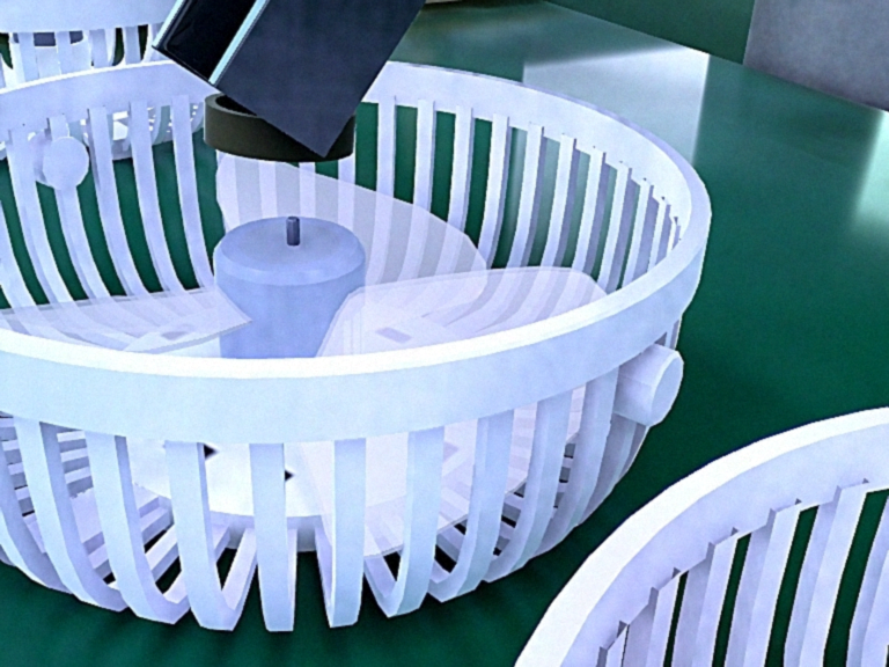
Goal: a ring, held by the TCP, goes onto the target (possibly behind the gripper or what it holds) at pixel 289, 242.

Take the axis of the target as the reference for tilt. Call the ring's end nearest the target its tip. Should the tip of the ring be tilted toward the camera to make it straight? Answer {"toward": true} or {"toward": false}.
{"toward": false}

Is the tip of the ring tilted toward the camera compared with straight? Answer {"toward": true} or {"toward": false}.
{"toward": true}

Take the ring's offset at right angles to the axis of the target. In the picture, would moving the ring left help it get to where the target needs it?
No

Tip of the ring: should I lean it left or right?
Right.

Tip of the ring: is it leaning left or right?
Left.

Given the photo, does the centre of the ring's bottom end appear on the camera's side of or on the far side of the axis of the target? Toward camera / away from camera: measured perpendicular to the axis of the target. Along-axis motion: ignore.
far side

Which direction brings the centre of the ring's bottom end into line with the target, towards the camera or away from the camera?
towards
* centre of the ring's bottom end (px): (279, 144)
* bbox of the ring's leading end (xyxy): [203, 127, 353, 162]
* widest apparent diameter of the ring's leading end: 150 px
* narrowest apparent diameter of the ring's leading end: 33 px
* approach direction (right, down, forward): [-0.05, 0.87, 0.49]
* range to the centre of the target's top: 20.4 cm
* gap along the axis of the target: 1.99 cm
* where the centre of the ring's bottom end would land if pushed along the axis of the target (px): (283, 238)
